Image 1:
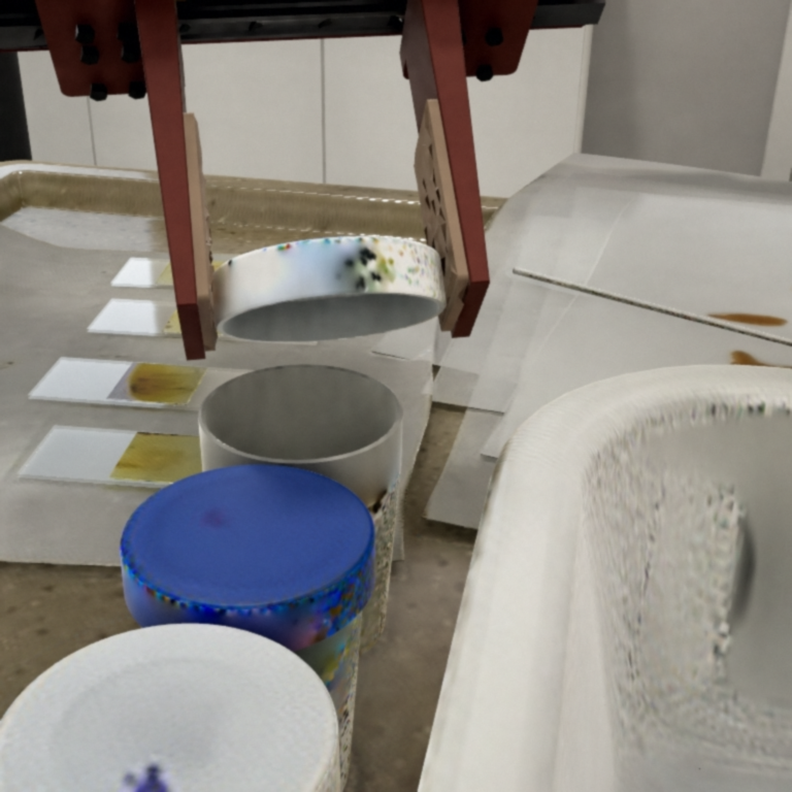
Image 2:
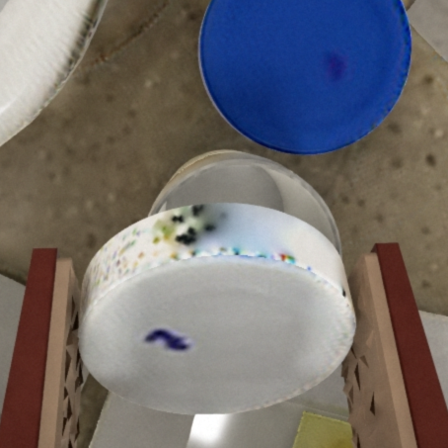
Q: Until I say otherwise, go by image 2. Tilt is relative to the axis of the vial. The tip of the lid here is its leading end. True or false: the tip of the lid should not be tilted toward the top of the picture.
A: True
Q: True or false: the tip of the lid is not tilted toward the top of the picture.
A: False
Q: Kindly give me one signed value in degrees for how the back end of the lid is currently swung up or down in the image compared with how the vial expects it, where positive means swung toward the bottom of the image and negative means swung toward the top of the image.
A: +36°
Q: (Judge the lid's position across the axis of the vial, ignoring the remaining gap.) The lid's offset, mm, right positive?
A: -6.1 mm
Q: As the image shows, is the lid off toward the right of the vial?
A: No
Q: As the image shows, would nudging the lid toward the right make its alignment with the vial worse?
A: No
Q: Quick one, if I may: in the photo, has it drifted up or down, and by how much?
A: Down, 0.7 mm
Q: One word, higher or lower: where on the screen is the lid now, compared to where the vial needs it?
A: lower
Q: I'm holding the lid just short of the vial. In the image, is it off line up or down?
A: down
